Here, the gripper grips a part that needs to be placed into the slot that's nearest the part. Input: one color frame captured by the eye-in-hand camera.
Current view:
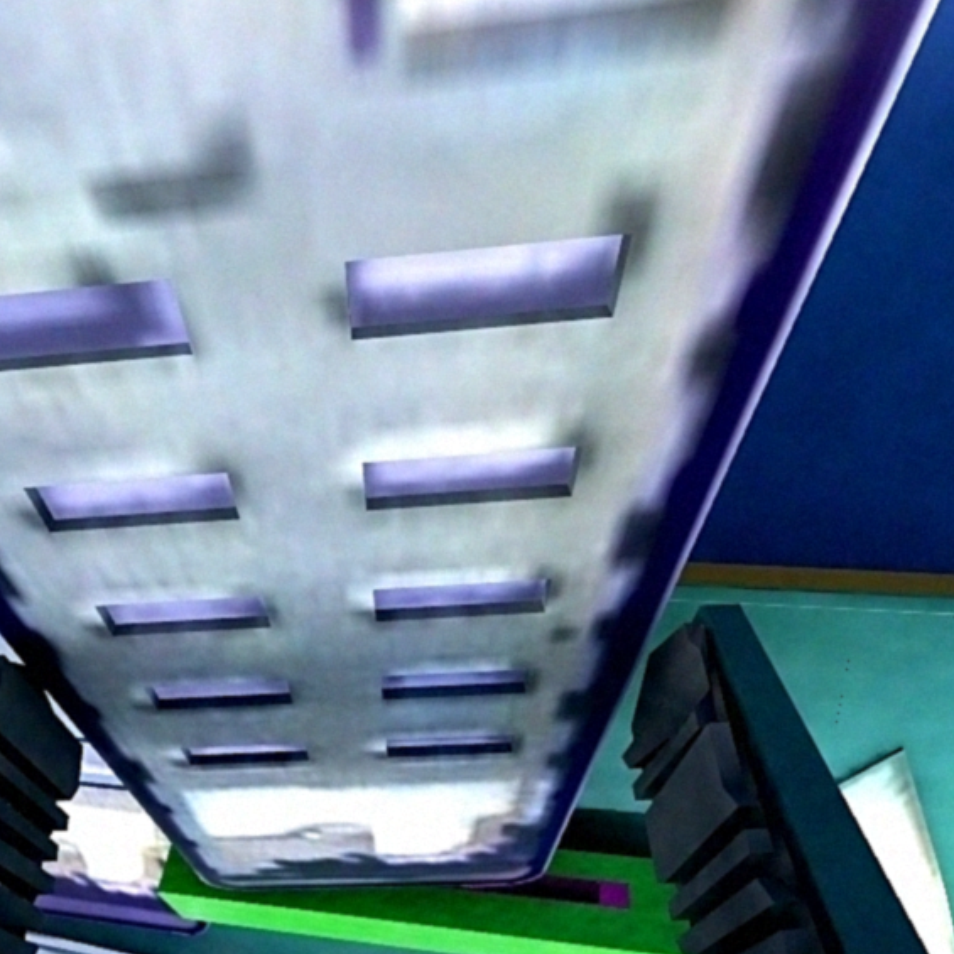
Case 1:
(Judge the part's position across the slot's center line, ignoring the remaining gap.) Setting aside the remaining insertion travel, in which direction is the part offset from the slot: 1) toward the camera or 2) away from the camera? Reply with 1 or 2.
1
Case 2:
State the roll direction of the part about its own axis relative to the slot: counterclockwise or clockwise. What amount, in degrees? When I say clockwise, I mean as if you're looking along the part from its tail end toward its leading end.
counterclockwise, 8°
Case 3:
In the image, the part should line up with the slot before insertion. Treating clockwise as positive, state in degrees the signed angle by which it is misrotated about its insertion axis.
-8°
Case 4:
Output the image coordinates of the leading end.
x=372, y=881
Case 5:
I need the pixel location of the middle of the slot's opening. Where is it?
x=426, y=873
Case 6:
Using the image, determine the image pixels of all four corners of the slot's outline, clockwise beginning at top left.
x=267, y=845, x=598, y=881, x=600, y=904, x=263, y=865
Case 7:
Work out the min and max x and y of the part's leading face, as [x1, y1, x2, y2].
[231, 870, 518, 891]
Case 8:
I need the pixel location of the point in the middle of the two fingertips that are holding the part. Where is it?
x=336, y=689
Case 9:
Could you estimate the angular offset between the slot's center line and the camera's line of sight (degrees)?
18°
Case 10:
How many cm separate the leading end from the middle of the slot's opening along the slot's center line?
0.18 cm
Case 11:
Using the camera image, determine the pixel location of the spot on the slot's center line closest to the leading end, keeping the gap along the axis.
x=426, y=870
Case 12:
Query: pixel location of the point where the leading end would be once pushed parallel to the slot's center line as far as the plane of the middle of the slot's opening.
x=372, y=883
